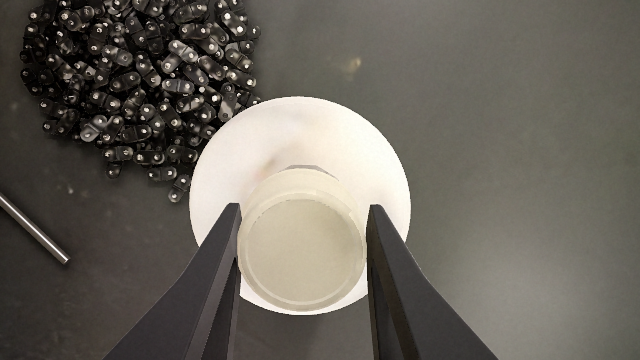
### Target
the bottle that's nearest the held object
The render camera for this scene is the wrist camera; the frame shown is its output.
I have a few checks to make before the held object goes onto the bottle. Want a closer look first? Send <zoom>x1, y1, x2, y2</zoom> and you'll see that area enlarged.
<zoom>200, 120, 440, 360</zoom>
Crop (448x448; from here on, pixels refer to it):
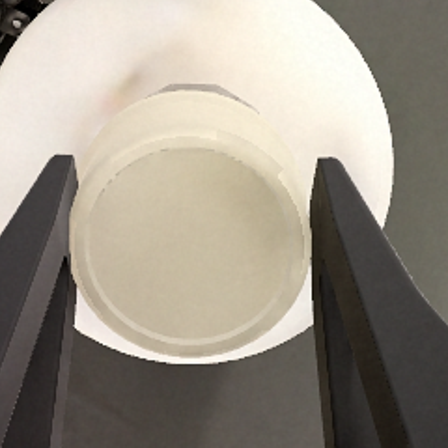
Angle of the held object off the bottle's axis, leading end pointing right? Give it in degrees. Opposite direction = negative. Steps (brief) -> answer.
Leading end at (191, 199)
20 mm back along its center line: (189, 237)
If it were straight, that would be at (190, 212)
The difference has a component of 0.8 px left
At about 6.5 px/mm, that's 0.8 / 6.5 = 0.1 mm
Its back end leans asin(0.1 / 20) = 0° that way
Final answer: 0
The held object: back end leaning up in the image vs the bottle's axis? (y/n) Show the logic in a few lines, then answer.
Leading end at (191, 199)
20 mm back along its center line: (189, 237)
If it were straight, that would be at (190, 212)
The difference has a component of 24.4 px down in the image
At about 6.5 px/mm, that's 24.4 / 6.5 = 3.8 mm
Its back end leans asin(3.8 / 20) = 11° that way, so its leading end points up in the image
Final answer: no
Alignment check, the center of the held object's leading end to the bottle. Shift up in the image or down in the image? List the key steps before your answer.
Leading end at (191, 199), bottle at (192, 169)
Gap along the axis ≈ 5.4 mm
Pushed straight on, it lands at (191, 196)
Its miss has a component of 27.6 px down in the image
Scale that way ≈ 5.45 px/mm
Offset = 27.6 / 5.45 = 5.1 mm
Final answer: up
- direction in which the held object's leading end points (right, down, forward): [-0.03, -0.19, 0.98]
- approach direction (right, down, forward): [-0.03, 0.00, 1.00]
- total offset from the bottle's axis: 5.1 mm
